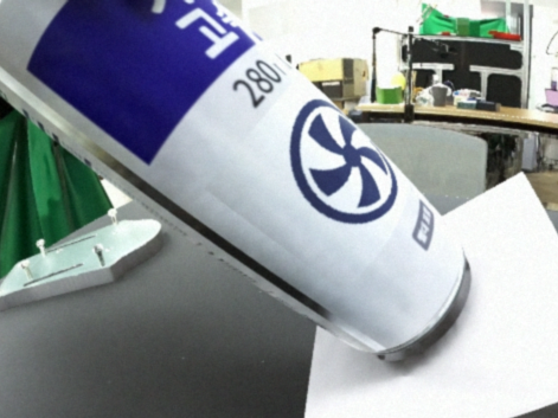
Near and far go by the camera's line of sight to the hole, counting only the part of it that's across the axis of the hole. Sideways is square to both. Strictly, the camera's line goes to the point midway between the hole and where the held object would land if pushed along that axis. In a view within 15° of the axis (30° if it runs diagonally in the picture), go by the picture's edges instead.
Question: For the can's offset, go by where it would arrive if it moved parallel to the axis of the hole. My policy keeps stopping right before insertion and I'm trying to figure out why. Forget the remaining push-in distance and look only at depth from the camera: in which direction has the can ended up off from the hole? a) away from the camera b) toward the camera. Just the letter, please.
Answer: b
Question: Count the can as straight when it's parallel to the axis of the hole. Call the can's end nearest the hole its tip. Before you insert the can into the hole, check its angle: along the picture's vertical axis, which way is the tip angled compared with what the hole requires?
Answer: Up
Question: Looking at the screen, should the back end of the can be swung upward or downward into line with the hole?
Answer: upward
